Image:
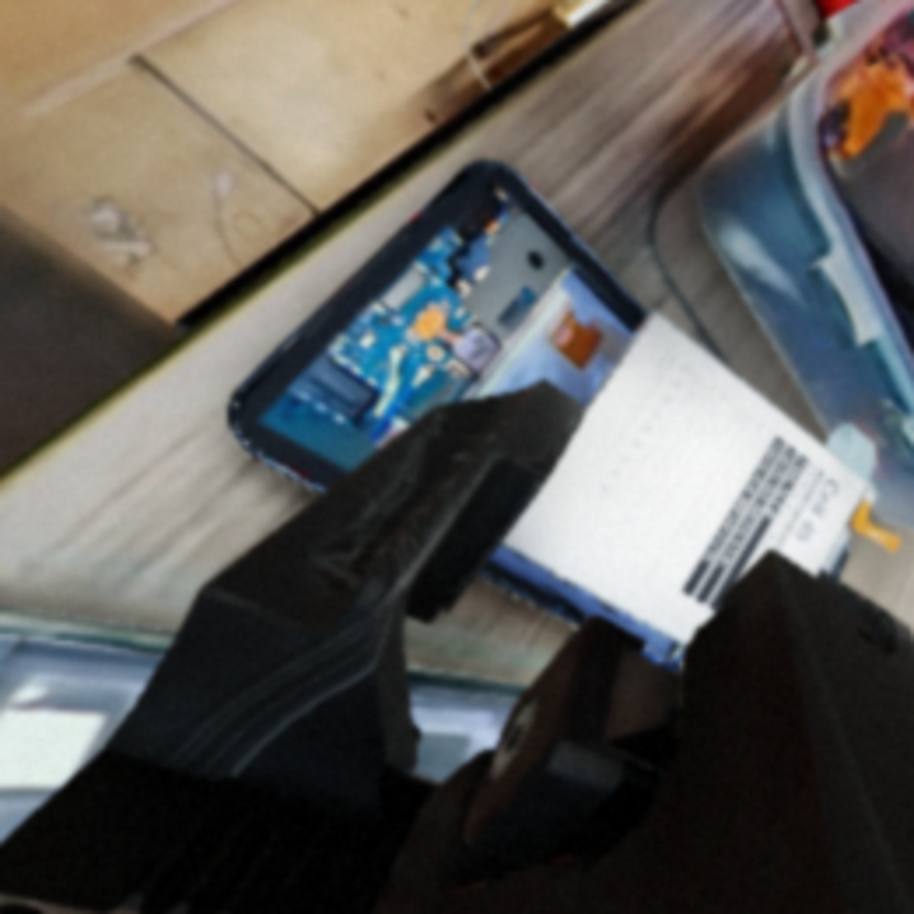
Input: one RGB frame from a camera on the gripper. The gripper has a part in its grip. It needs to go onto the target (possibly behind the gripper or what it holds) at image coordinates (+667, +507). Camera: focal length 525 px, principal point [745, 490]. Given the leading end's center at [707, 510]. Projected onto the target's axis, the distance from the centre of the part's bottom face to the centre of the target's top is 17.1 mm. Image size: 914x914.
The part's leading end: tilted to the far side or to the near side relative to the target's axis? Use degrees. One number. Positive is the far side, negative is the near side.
21
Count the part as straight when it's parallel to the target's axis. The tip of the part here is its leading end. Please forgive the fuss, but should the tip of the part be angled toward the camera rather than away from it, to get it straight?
Yes
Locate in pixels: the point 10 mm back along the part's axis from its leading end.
[721, 513]
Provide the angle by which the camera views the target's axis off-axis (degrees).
36 degrees
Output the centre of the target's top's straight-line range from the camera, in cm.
14.1 cm
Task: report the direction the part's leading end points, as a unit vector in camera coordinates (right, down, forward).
[-0.39, -0.04, 0.92]
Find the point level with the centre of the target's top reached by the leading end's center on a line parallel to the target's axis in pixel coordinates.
[665, 506]
